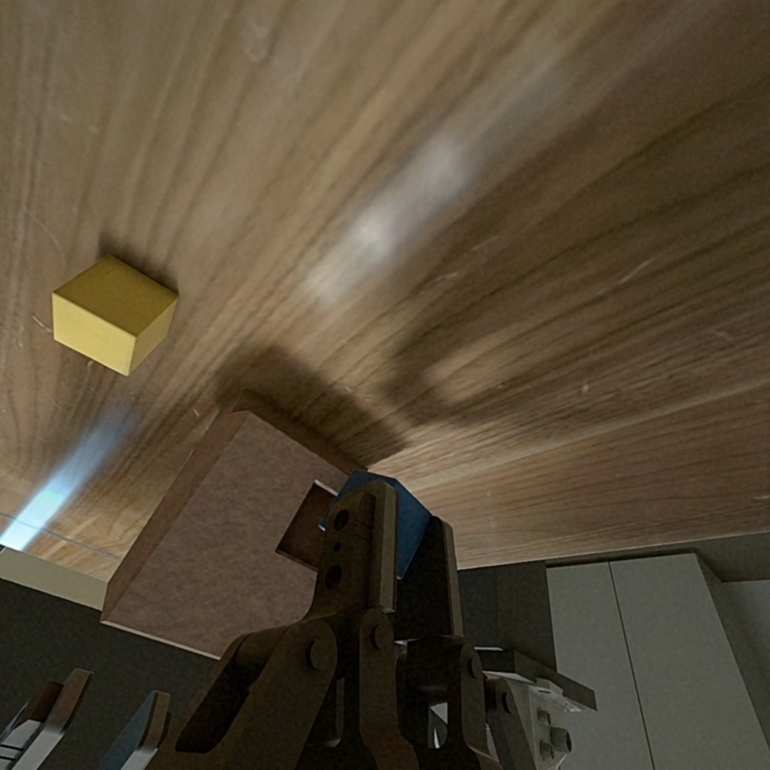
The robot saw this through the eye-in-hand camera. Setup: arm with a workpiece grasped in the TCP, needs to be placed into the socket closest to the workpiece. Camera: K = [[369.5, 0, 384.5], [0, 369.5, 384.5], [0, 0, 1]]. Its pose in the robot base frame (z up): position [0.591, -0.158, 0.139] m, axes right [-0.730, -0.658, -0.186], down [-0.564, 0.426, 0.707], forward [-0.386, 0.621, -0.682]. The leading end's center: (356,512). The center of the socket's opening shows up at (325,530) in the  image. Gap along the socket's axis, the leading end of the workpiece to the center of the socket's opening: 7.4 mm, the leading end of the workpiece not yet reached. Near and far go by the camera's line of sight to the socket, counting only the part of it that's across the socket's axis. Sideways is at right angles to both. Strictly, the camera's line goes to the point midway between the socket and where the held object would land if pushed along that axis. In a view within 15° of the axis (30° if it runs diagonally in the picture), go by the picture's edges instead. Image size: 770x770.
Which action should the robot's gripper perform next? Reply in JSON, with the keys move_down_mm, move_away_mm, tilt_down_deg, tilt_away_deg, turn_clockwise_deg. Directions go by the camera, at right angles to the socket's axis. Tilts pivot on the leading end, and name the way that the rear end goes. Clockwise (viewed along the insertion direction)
{"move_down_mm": 11.1, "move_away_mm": -5.6, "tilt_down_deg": 0, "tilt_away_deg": -7, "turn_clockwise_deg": -6}
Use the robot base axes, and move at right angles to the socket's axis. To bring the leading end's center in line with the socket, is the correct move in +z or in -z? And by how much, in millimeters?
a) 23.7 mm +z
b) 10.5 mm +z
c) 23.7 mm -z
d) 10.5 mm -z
b
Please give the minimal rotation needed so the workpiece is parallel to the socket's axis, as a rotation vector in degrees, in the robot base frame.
[-1, 3, 6]
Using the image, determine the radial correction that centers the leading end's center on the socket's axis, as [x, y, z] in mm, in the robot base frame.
[5.0, 4.4, 10.5]
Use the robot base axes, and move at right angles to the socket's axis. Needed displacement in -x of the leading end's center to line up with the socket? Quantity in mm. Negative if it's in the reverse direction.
-5.0
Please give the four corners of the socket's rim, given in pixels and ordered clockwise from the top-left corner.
(315,479), (368,511), (334,581), (273,551)
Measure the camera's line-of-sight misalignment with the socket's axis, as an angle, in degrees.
28 degrees
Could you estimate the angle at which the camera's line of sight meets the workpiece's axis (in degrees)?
38 degrees
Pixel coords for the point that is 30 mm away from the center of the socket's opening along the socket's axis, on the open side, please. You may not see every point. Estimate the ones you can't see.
(363,551)
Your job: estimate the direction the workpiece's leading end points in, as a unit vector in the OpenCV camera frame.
[-0.64, 0.03, 0.77]
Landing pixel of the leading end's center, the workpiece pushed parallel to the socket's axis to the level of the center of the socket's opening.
(348,508)
